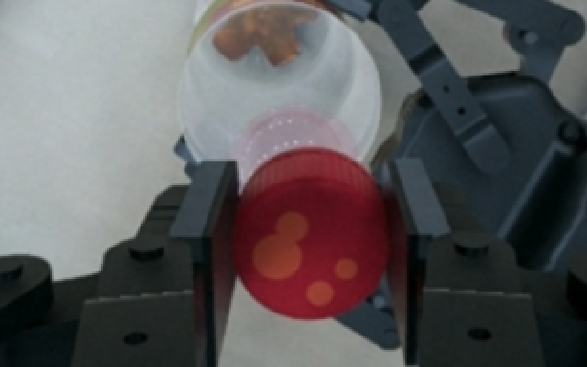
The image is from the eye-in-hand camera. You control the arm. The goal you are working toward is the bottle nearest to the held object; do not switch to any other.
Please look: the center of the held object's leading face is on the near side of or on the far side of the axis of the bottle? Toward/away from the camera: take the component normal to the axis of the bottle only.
near side
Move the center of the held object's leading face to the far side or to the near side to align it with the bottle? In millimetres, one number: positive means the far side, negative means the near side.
+4.8
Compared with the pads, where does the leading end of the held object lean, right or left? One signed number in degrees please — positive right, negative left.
-1
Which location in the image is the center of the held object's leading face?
(310, 216)
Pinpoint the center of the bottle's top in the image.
(299, 192)
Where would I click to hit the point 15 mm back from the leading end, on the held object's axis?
(311, 251)
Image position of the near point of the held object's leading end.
(292, 148)
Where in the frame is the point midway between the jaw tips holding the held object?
(311, 220)
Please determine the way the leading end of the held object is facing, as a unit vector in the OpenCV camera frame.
[-0.02, -0.24, 0.97]
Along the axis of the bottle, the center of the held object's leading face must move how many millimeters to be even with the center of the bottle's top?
24.1 mm
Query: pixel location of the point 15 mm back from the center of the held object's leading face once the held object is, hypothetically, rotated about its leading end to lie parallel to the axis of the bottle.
(319, 250)
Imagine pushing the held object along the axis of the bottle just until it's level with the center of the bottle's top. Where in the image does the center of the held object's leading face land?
(298, 172)
